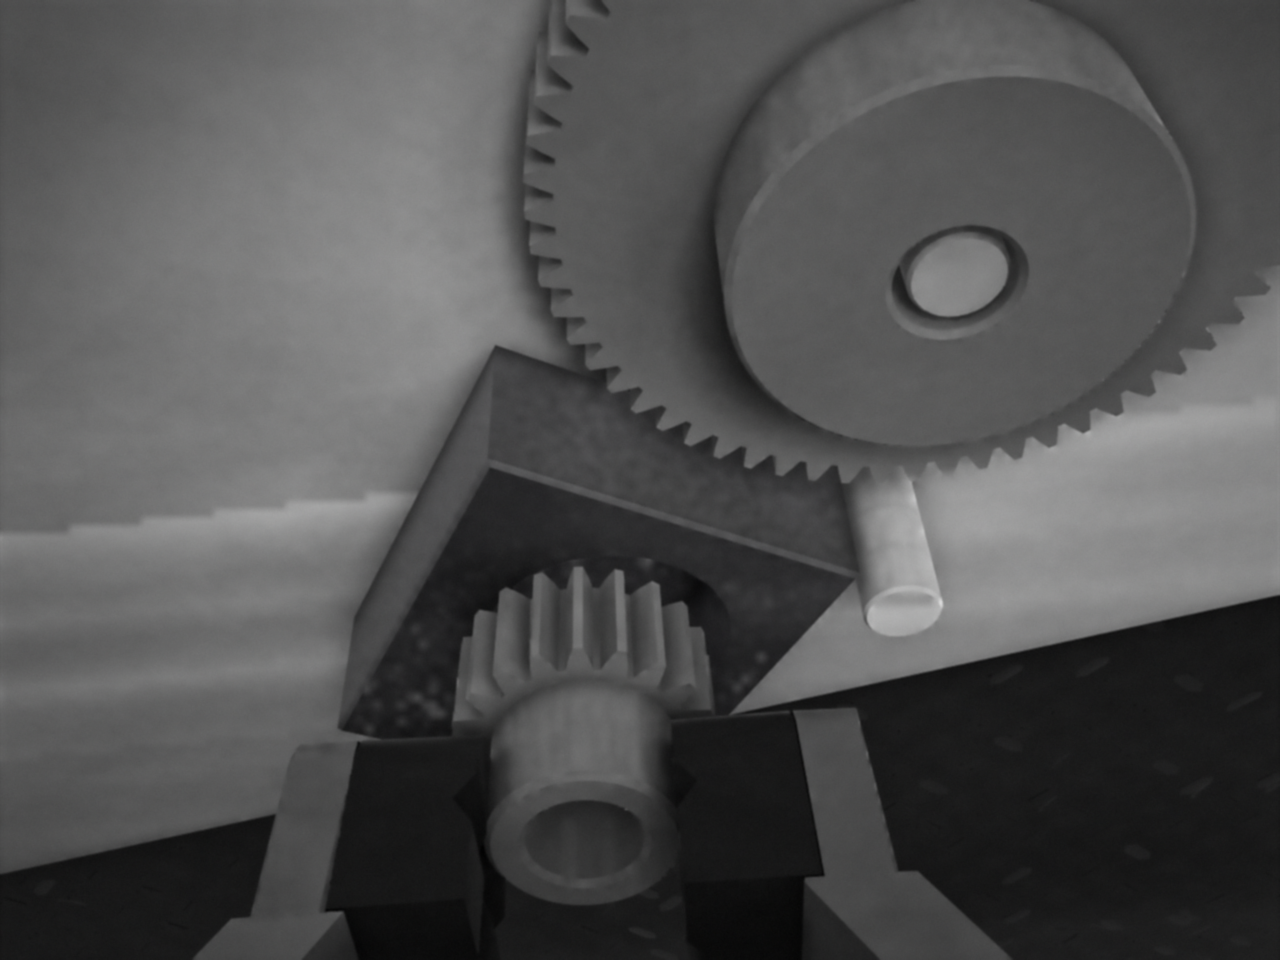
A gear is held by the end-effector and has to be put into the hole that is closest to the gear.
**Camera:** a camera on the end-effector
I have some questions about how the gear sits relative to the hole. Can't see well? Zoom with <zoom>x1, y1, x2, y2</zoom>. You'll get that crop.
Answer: <zoom>230, 260, 930, 960</zoom>
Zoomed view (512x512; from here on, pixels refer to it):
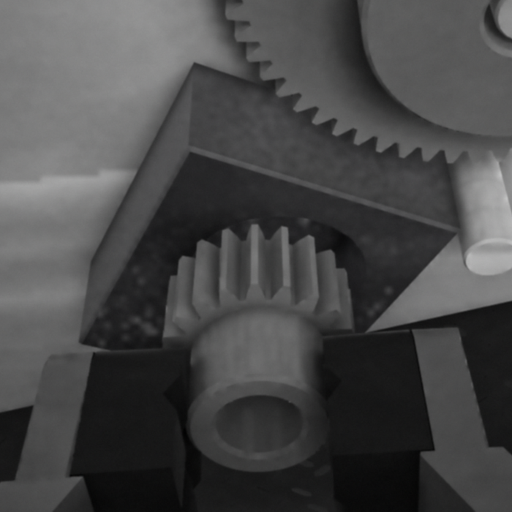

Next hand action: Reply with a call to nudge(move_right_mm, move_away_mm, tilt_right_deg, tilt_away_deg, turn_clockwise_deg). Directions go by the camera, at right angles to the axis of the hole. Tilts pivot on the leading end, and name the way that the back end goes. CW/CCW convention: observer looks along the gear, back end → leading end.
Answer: nudge(2.4, 7.2, 0, 11, 0)

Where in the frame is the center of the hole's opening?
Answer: [277, 274]

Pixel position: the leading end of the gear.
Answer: [259, 295]

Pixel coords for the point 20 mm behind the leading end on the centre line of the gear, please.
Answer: [259, 424]

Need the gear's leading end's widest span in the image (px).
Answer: 182 px

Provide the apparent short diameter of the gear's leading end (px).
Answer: 134 px

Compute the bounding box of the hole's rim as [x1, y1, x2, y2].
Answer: [188, 216, 365, 325]

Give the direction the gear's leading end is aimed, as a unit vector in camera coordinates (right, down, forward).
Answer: [-0.04, -0.57, 0.82]

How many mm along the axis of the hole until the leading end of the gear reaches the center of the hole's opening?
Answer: 8.6 mm

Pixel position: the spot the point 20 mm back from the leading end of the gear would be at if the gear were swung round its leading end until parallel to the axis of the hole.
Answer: [260, 444]

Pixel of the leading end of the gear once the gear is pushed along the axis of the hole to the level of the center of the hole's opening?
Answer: [259, 241]

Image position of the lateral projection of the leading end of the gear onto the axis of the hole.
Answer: [279, 327]
